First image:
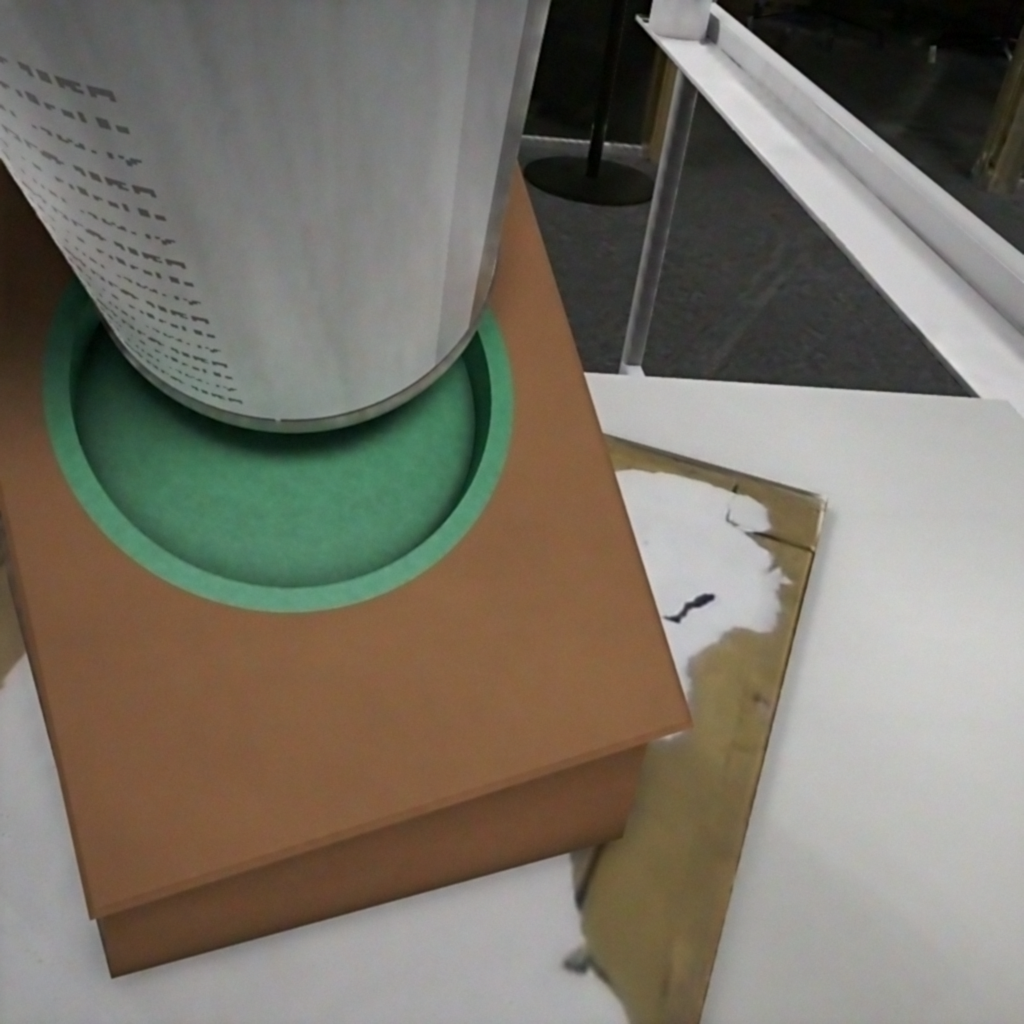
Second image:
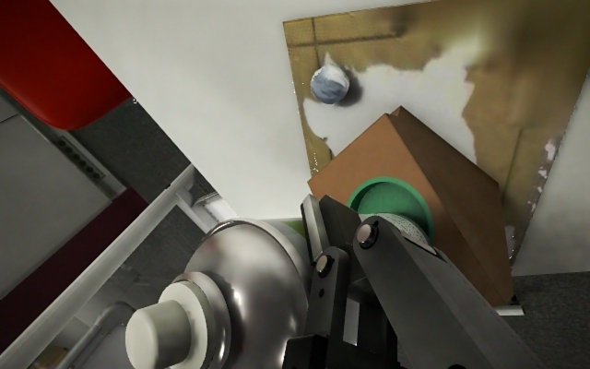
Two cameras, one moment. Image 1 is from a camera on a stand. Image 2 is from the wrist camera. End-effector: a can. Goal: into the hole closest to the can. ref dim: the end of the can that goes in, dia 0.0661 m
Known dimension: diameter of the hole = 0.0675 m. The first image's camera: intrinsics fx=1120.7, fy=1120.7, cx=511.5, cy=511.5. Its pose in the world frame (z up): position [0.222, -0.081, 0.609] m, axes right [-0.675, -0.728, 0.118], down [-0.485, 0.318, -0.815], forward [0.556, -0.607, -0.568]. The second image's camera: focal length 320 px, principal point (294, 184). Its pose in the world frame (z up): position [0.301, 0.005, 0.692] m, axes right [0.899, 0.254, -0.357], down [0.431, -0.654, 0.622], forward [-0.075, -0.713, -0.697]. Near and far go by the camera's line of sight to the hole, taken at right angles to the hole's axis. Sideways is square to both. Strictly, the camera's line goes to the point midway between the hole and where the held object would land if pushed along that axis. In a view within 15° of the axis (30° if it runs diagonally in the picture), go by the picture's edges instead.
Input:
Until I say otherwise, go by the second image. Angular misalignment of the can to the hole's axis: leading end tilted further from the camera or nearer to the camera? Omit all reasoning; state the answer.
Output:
Further

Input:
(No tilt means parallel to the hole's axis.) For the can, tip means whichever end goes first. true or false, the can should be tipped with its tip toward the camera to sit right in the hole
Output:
true

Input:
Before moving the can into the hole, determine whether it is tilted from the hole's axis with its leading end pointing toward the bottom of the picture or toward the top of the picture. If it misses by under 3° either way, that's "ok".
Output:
ok
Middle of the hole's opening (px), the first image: (290, 383)
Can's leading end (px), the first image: (295, 235)
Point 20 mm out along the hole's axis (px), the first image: (301, 336)
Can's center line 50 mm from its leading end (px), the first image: (259, 44)
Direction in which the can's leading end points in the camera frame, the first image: [-0.10, 0.21, 0.97]
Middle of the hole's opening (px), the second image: (384, 226)
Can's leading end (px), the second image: (387, 257)
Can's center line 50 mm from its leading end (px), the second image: (356, 268)
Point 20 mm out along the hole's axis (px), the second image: (369, 229)
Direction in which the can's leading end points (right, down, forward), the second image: [0.61, 0.05, 0.79]
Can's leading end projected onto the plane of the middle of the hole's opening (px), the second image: (392, 255)
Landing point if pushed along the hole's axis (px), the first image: (291, 256)

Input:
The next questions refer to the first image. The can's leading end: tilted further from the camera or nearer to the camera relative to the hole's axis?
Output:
Further

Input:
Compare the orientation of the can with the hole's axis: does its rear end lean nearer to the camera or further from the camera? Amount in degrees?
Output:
Nearer, 3°
